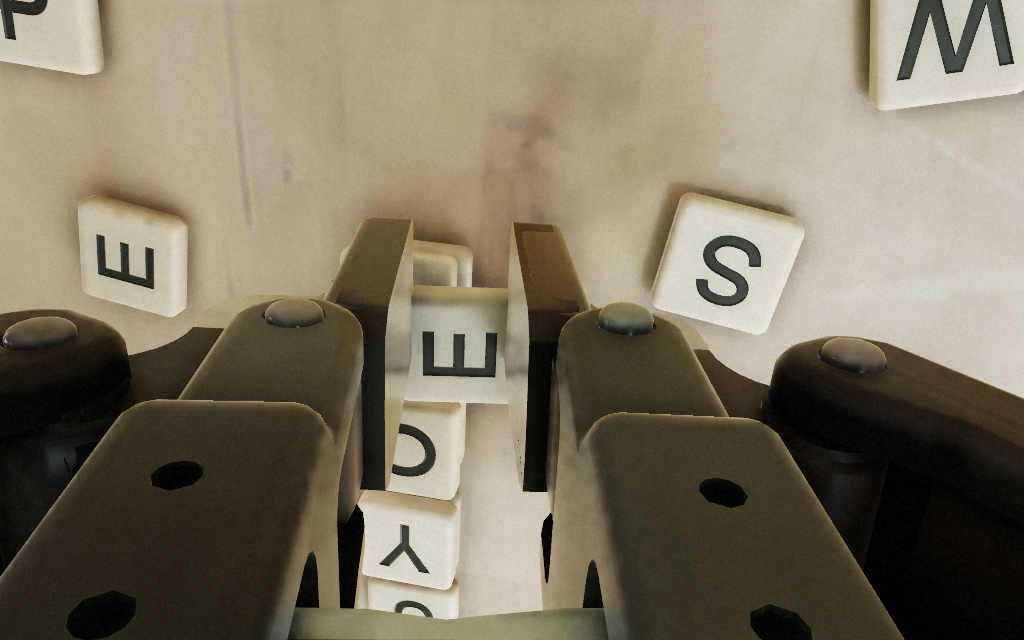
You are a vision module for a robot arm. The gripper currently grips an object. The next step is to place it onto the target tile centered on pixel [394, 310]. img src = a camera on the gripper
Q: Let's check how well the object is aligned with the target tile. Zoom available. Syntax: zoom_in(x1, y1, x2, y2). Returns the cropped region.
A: zoom_in(270, 0, 770, 500)
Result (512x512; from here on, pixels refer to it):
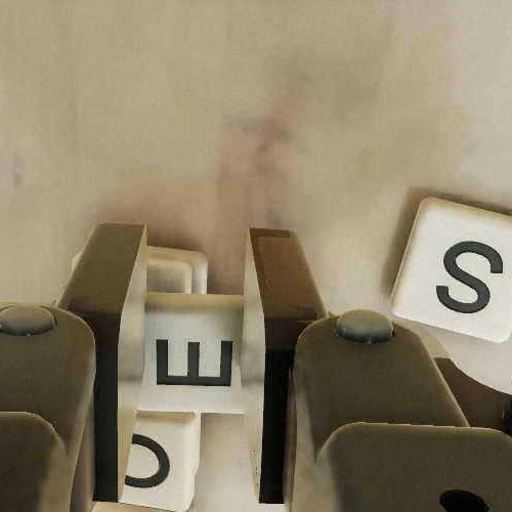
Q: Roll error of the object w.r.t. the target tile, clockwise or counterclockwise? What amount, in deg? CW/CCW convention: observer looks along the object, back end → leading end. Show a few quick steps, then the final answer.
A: Across its leading end, its midline runs from (133, 345) to (258, 349)
Matched to the target tile, that would run from (133, 345) to (258, 349)
So it's rolled about 0°
Answer: 0 degrees
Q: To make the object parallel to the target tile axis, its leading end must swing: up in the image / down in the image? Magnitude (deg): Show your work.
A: Leading end at (196, 347)
10 mm back along its center line: (193, 385)
If it were straight, that would be at (179, 378)
The difference has a component of 6.1 px down in the image
At about 6.21 px/mm, that's 6.1 / 6.21 = 1.0 mm
Its back end leans asin(1.0 / 10) = 6° that way, so its leading end points up in the image
Answer: down, 6 degrees
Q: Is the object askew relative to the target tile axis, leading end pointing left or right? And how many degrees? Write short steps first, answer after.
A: Leading end at (196, 347)
10 mm back along its center line: (193, 385)
If it were straight, that would be at (179, 378)
The difference has a component of 14.1 px right
At about 6.88 px/mm, that's 14.1 / 6.88 = 2.0 mm
Its back end leans asin(2.0 / 10) = 12° that way, so its leading end points left
Answer: left, 12 degrees
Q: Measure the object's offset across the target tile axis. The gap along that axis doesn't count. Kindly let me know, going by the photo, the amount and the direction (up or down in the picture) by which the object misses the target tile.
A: Down, 1.3 mm
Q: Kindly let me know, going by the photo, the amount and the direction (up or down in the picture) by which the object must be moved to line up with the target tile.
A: Up, 1.3 mm
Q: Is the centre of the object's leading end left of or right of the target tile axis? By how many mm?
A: right, 12.9 mm
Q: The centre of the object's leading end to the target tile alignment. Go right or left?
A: left
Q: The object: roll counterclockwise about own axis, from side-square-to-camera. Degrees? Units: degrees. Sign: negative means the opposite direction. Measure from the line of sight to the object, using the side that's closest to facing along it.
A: 2
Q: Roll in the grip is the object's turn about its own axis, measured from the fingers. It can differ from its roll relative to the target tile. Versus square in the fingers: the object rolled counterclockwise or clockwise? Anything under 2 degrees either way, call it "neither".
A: neither
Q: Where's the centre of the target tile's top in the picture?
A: (127, 318)
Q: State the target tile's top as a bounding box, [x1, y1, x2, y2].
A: [68, 255, 186, 378]
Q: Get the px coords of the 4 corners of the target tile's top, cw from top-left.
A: (68, 255), (186, 269), (183, 378), (73, 362)
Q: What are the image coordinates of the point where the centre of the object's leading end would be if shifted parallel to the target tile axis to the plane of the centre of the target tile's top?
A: (205, 331)
